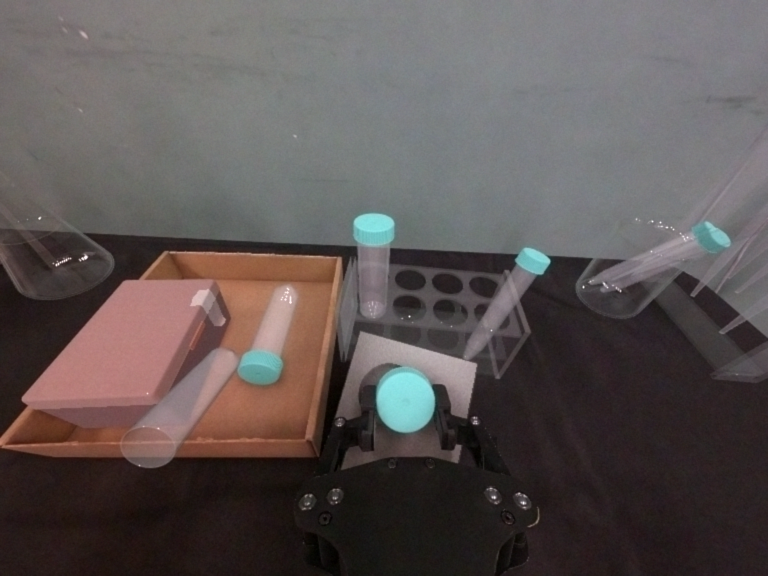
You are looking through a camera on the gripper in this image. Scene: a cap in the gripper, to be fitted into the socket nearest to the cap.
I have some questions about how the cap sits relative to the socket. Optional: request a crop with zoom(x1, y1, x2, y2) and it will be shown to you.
zoom(330, 310, 500, 480)
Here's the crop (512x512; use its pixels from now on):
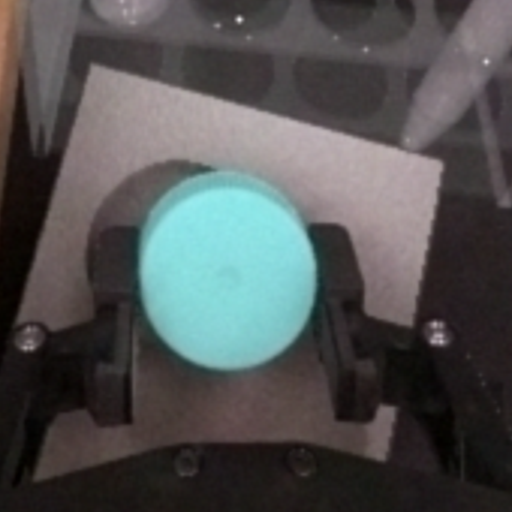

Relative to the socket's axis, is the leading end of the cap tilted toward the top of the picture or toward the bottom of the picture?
up

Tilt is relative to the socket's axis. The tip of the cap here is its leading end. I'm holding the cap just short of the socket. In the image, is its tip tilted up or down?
Up

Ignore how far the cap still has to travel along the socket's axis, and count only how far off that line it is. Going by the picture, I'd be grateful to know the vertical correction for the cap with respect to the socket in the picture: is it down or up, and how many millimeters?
Down, 1.1 mm
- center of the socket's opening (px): [177, 255]
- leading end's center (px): [223, 259]
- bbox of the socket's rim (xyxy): [85, 160, 269, 355]
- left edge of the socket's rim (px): [85, 255]
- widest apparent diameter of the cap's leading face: 177 px
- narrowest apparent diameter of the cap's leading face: 170 px
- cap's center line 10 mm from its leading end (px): [227, 274]

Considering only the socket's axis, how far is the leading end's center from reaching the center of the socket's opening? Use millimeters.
Can't tell exactly from nearly end-on: roughly 0 to 18 mm. A look from the side would settle it.
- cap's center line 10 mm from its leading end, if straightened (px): [228, 267]
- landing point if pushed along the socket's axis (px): [218, 250]
